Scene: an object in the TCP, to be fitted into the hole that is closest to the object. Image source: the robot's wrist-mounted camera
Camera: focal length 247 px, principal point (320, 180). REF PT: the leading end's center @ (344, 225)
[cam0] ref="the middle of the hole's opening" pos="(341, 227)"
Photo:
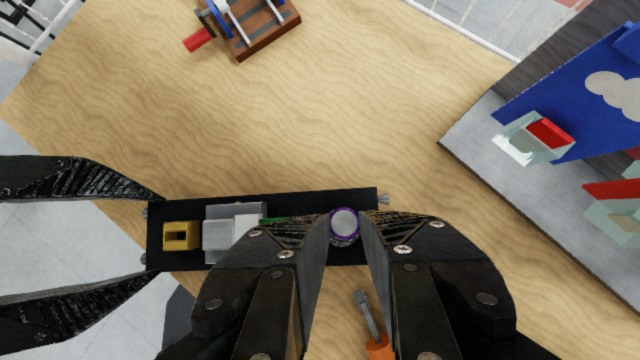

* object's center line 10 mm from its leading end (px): (344, 222)
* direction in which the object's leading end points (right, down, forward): [0.12, 0.30, 0.94]
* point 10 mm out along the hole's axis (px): (340, 228)

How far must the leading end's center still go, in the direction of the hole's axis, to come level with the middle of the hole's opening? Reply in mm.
Hard to tell when looking along the axis: probably 0 to 6 mm. A look from the side would settle it.
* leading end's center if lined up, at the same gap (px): (341, 227)
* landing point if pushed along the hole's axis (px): (344, 225)

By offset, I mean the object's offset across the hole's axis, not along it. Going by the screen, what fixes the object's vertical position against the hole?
Bring it lower

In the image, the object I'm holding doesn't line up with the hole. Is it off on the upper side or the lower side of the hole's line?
upper

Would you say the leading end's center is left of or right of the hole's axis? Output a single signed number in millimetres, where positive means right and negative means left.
2.1

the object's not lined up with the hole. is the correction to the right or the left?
to the left

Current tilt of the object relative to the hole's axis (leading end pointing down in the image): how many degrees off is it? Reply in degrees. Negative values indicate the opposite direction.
11

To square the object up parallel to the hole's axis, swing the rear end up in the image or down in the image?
down
